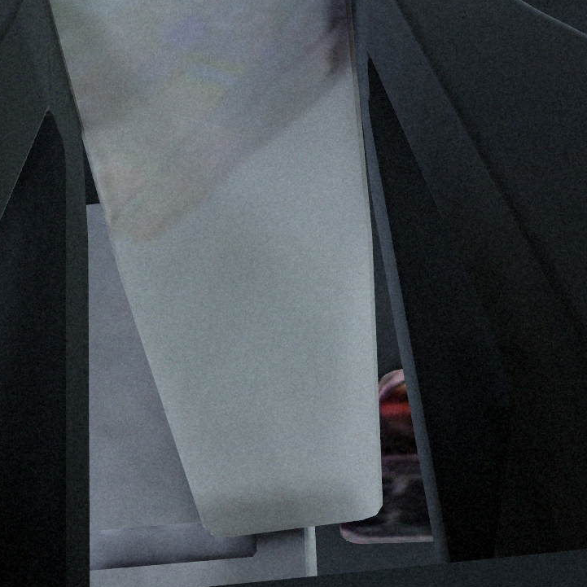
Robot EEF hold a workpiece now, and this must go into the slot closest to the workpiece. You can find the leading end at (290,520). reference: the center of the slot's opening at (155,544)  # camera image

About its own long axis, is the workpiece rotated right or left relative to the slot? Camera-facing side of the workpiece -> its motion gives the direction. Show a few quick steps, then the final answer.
Across its leading end, its midline runs from (210,528) to (370,512)
Matched to the slot, that would run from (210,526) to (370,514)
So it's rolled about 2° right
Answer: right
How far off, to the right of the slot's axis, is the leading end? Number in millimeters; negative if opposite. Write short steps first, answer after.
Leading end at (290,520), slot at (155,544)
Gap along the axis ≈ 1.4 mm
Pushed straight in, it lands at (291,527)
Its miss has a component of 136.1 px right
Scale that way ≈ 7.18 px/mm
Offset = 136.1 / 7.18 = 19.0 mm
Answer: +19.0
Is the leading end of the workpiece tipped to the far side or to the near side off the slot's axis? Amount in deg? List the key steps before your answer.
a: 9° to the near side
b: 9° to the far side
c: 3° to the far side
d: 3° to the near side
Leading end at (290,520)
50 mm back along its center line: (250,269)
If it were straight, that would be at (243,224)
The difference has a component of 40.7 px to the near side
At about 5.31 px/mm, that's 40.7 / 5.31 = 7.7 mm
Its tail end leans asin(7.7 / 50) = 9° that way, so its leading end points to the far side
Answer: b
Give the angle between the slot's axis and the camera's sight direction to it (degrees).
42
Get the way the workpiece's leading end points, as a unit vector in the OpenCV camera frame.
[0.09, 0.63, 0.77]
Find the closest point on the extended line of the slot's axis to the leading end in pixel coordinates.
(154,538)
